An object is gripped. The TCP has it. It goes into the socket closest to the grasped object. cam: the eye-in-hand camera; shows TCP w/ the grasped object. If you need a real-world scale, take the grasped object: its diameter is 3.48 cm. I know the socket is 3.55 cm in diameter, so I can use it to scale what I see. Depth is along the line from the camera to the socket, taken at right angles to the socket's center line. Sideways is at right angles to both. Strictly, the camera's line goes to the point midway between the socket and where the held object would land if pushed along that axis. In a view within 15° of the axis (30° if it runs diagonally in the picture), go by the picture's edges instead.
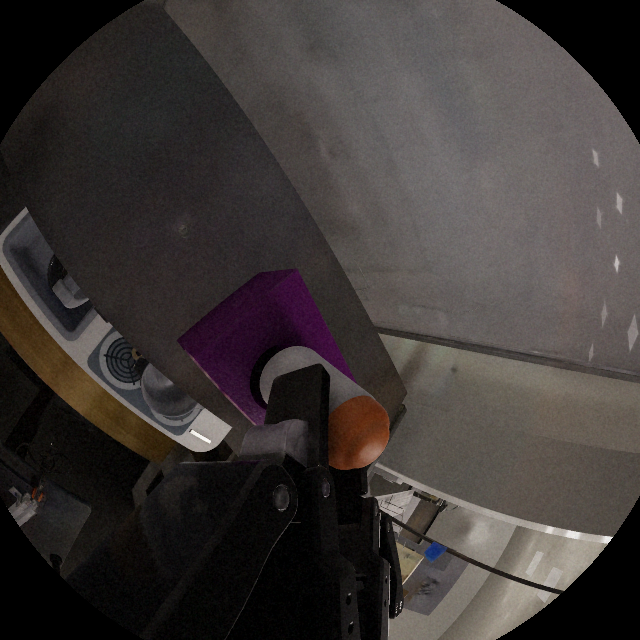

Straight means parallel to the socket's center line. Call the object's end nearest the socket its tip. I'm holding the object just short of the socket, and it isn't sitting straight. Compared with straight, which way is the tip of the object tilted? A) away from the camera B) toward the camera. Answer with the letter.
A
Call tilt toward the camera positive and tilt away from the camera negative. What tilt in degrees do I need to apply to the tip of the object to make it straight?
+2.3°
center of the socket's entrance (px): (281, 378)
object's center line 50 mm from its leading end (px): (355, 435)
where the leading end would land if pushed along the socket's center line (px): (285, 374)
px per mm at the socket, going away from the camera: 1.6
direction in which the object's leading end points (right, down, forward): [-0.55, -0.26, 0.80]
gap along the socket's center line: 3.8 mm
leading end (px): (290, 376)
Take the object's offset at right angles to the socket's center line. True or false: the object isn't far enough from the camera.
False
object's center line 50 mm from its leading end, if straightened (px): (372, 411)
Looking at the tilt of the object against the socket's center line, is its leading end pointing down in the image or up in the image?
up
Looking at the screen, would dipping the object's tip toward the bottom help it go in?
Yes
